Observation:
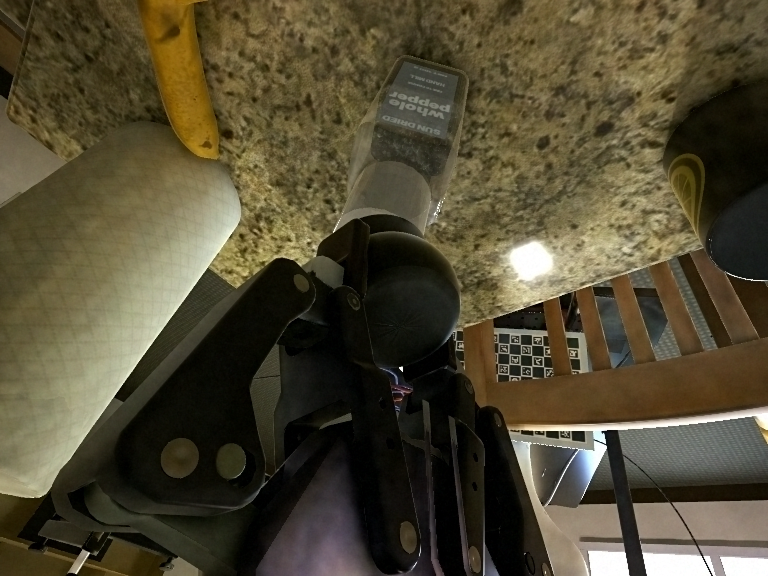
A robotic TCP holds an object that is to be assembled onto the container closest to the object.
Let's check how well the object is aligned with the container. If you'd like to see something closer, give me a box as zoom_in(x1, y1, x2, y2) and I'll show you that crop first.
zoom_in(270, 150, 500, 380)
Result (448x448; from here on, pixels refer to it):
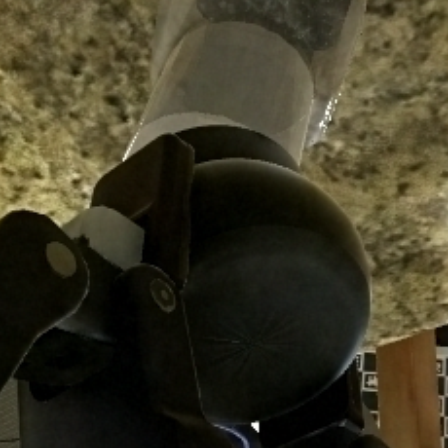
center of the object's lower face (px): (208, 221)
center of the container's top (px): (206, 185)
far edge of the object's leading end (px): (190, 305)
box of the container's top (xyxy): [121, 111, 292, 247]
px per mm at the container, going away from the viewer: 3.1
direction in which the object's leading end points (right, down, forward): [-0.21, -0.56, 0.80]
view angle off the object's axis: 33.2°
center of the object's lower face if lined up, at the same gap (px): (193, 224)
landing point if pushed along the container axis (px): (221, 182)
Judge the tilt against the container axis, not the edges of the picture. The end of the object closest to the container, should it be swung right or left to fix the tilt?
It should be swung right.
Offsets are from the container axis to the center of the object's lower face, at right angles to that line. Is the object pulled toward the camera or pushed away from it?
pulled
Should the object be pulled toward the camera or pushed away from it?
pushed
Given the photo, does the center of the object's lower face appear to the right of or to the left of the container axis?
right
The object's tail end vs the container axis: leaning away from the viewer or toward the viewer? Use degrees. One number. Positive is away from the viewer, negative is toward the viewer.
-18.0
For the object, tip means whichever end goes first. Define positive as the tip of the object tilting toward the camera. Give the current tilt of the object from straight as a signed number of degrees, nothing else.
-18.0
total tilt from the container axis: 26.5°
